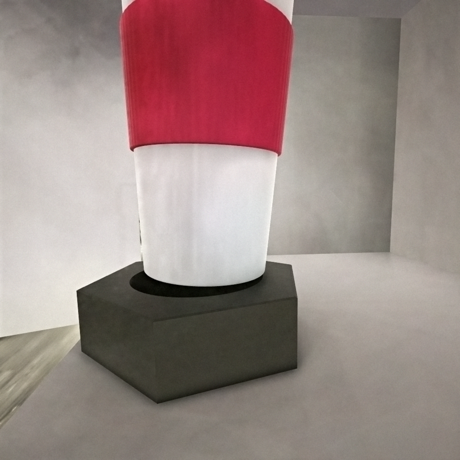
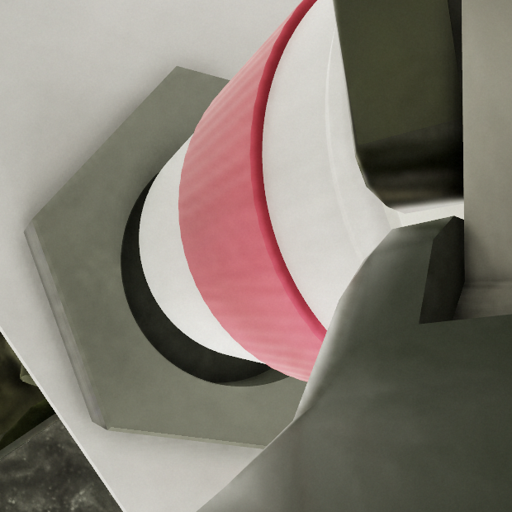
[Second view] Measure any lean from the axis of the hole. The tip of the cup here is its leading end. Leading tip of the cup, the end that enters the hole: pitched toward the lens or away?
Toward the lens

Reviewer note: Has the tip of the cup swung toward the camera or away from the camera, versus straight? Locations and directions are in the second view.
The tip has swung 3° toward the camera.

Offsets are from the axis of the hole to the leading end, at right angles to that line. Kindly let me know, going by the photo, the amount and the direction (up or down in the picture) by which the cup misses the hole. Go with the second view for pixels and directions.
Up, 5.1 mm

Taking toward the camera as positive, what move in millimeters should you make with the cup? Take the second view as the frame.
3.1 mm

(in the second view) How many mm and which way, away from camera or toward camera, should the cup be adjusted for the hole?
3.1 mm toward the camera.

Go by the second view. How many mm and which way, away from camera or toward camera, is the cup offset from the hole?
3.1 mm away from the camera.
